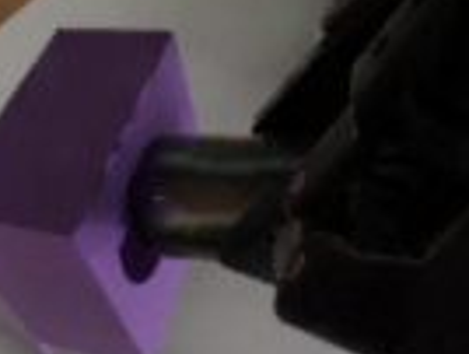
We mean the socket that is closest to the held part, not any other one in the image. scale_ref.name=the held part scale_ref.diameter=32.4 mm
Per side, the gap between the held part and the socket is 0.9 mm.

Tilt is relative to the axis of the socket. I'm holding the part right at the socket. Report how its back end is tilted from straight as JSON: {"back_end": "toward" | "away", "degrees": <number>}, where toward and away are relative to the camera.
{"back_end": "toward", "degrees": 7}

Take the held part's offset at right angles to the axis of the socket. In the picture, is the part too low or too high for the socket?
It's too high in the picture.

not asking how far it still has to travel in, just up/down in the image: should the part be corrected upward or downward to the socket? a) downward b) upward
a
